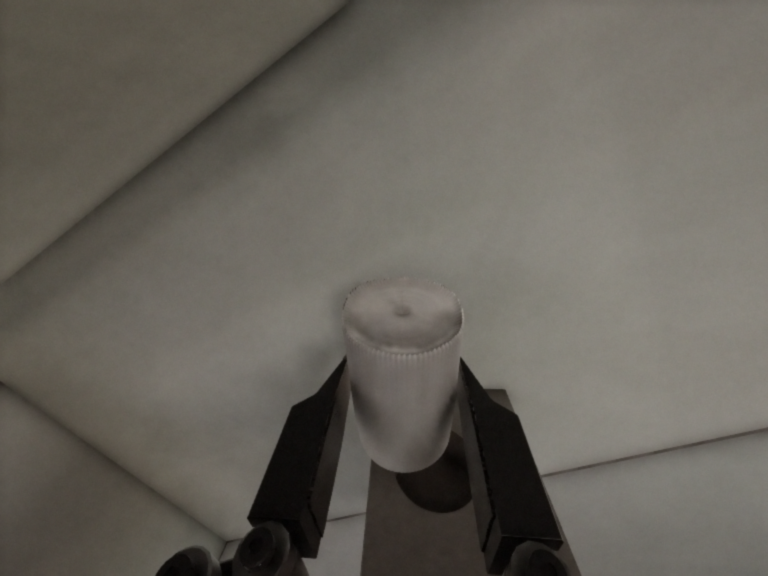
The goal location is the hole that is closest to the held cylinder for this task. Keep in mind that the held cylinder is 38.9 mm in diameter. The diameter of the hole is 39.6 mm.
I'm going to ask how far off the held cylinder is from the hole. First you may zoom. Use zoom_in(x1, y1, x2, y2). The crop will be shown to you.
zoom_in(260, 206, 630, 576)
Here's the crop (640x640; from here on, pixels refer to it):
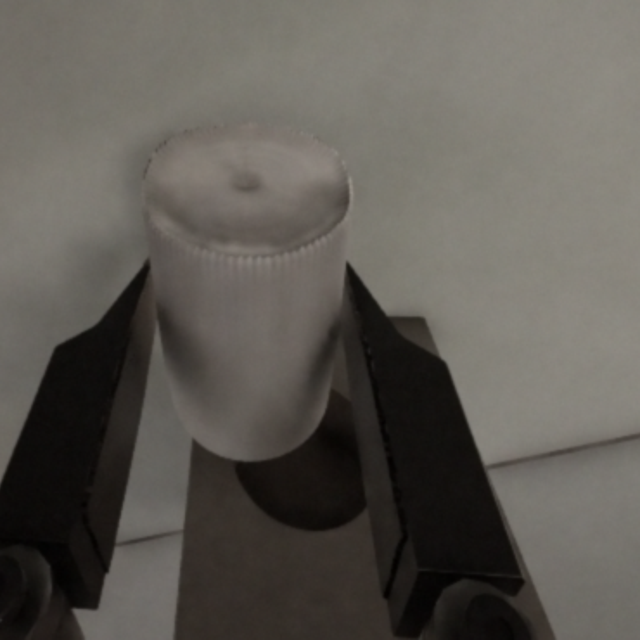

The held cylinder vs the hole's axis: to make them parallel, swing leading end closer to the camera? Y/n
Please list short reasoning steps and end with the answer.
Leading end at (248, 379)
50 mm back along its center line: (245, 230)
If it were straight, that would be at (248, 209)
The difference has a component of 20.1 px closer to the camera
At about 3.16 px/mm, that's 20.1 / 3.16 = 6.4 mm
Its back end leans asin(6.4 / 50) = 7° that way, so its leading end points farther from the camera
Answer: yes
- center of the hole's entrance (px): (303, 445)
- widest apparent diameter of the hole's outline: 161 px
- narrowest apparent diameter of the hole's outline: 139 px
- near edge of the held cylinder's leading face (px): (240, 464)
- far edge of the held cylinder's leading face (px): (254, 313)
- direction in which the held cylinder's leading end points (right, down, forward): [0.05, 0.82, 0.57]
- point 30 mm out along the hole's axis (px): (310, 368)
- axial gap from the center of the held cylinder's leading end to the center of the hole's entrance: 25.8 mm
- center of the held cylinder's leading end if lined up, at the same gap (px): (309, 380)
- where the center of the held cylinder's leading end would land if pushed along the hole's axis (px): (248, 444)
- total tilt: 7°
